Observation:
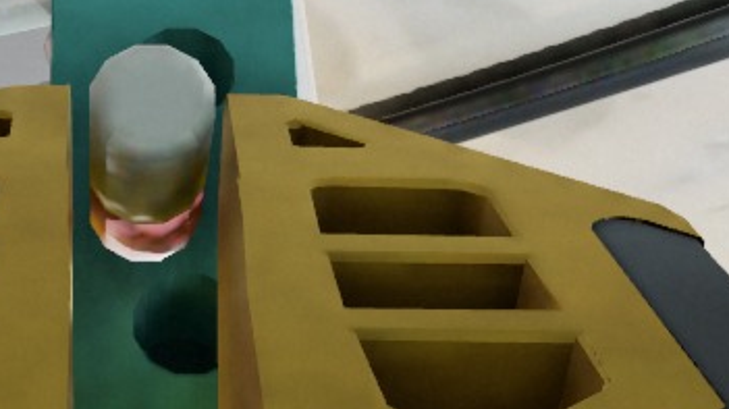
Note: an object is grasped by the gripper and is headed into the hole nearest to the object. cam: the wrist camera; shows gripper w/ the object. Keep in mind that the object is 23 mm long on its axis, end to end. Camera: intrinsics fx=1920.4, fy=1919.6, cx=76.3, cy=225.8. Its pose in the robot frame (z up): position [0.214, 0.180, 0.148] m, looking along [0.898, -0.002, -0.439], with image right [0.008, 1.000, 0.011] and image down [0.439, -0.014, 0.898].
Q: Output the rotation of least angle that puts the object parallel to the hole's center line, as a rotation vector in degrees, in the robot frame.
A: [0, -7, 0]

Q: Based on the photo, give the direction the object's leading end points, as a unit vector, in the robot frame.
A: [0.99, 0.00, -0.12]

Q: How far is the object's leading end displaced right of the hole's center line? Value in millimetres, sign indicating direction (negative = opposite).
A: -4.1

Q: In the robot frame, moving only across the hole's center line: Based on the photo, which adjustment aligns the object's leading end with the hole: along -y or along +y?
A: +y

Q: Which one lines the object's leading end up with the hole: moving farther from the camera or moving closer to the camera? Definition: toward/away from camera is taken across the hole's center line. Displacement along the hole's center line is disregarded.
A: Closer

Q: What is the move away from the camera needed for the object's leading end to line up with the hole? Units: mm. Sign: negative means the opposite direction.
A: -4.2

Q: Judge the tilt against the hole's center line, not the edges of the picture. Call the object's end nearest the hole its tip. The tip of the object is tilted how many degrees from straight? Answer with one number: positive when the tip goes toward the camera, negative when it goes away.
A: -7°

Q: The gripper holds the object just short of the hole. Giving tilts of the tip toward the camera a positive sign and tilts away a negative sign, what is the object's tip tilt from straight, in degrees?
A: -7°

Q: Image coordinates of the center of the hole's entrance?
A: [188, 323]

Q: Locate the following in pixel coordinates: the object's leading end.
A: [144, 214]

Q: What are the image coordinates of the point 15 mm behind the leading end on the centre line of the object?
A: [149, 139]

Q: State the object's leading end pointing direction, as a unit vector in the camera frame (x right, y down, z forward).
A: [0.01, 0.33, 0.94]

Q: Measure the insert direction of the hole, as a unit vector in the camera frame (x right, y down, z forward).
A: [0.01, 0.44, 0.90]

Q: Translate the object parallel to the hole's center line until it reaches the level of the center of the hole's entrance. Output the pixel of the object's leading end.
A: [141, 270]

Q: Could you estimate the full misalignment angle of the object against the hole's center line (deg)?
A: 7
